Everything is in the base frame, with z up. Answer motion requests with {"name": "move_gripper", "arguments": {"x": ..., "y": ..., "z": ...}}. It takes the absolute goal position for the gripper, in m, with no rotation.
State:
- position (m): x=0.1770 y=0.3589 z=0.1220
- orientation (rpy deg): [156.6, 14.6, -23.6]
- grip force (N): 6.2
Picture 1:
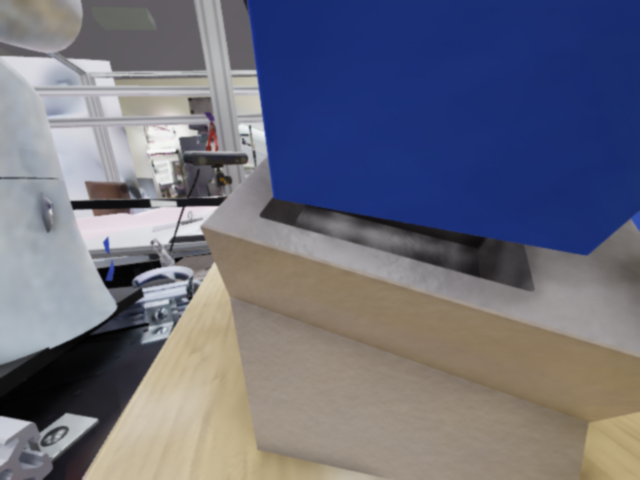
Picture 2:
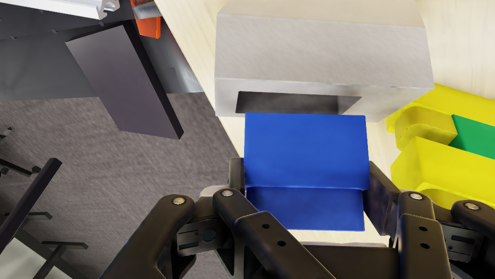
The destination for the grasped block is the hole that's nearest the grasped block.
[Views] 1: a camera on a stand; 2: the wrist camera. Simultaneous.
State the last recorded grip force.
6.2 N
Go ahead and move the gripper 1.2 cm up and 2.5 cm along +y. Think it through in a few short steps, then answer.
Now at x=0.1770 y=0.3589 z=0.1220
Move by x=0.0000 y=0.0250 z=0.0120
x: 0.1770 + 0.0000 = 0.1770
y: 0.3589 + 0.0250 = 0.3839
z: 0.1220 + 0.0120 = 0.1340
Final answer: {"name": "move_gripper", "arguments": {"x": 0.1770, "y": 0.3839, "z": 0.1340}}
